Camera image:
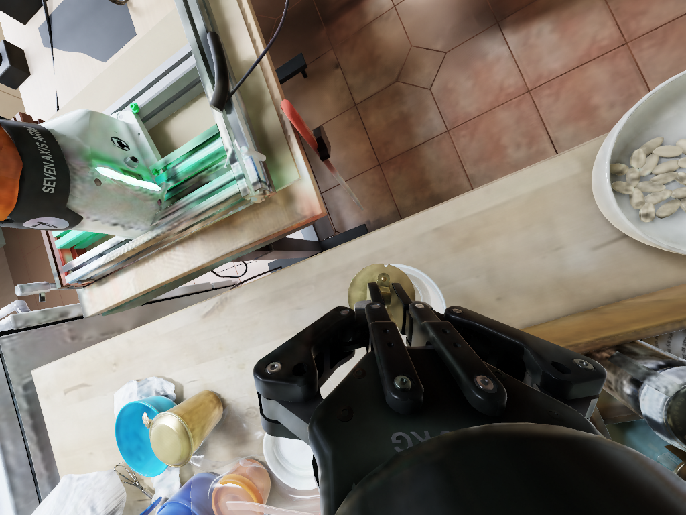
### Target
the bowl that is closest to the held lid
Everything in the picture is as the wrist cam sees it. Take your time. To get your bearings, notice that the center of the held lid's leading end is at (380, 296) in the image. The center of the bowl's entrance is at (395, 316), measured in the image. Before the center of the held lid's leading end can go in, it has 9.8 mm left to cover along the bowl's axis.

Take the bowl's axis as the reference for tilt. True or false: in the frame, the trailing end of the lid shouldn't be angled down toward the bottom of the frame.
False
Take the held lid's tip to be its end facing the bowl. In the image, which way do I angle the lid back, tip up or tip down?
Tip up
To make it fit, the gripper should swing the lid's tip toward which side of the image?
Right
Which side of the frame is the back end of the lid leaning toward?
Right
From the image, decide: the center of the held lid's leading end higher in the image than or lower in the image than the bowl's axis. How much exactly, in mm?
Higher, 20.3 mm
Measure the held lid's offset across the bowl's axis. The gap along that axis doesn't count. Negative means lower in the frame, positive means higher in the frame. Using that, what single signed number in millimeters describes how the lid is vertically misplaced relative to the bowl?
+20.3 mm
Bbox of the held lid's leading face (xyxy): [347, 263, 415, 330]
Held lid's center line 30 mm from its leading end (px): (383, 299)
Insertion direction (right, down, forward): [0.25, -0.03, 0.97]
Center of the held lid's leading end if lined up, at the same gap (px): (395, 320)
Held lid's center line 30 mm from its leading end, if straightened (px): (377, 304)
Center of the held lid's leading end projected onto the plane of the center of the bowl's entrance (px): (381, 294)
